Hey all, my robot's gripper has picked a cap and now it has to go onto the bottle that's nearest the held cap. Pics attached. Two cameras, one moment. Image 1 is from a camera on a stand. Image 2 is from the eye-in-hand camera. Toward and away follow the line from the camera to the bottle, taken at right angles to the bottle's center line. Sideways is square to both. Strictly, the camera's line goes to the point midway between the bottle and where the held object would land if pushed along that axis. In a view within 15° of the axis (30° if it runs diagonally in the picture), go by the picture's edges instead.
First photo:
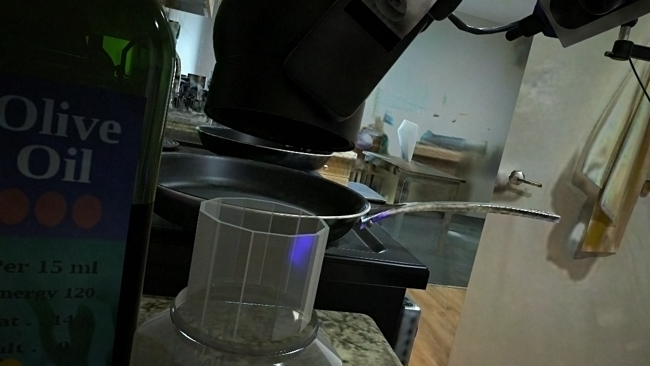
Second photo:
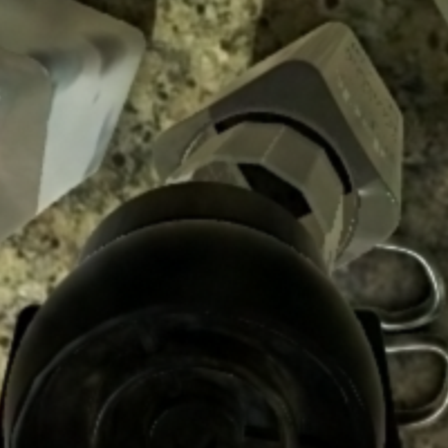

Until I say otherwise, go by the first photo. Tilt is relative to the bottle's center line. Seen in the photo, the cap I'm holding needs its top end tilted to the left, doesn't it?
Yes

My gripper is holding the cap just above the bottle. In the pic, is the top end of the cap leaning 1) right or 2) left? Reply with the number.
1

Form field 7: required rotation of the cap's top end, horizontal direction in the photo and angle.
Left, 3°

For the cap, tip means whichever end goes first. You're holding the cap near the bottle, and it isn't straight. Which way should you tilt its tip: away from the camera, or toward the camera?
away

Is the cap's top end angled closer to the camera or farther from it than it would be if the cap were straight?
It's angled farther from the camera.

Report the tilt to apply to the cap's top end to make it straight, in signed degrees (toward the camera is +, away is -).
+14°
